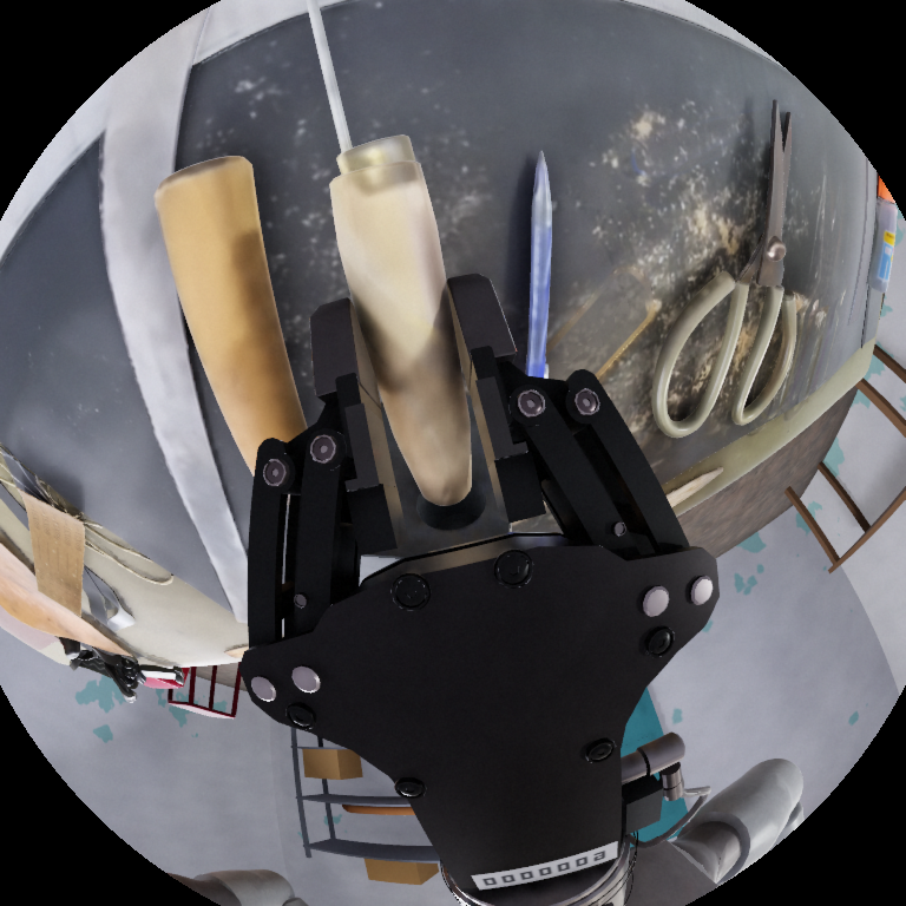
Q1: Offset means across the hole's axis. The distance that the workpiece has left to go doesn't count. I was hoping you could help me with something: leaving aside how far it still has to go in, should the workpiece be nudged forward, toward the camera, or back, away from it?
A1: forward

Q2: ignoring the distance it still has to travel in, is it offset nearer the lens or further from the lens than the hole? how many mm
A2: further from the lens, 2.2 mm
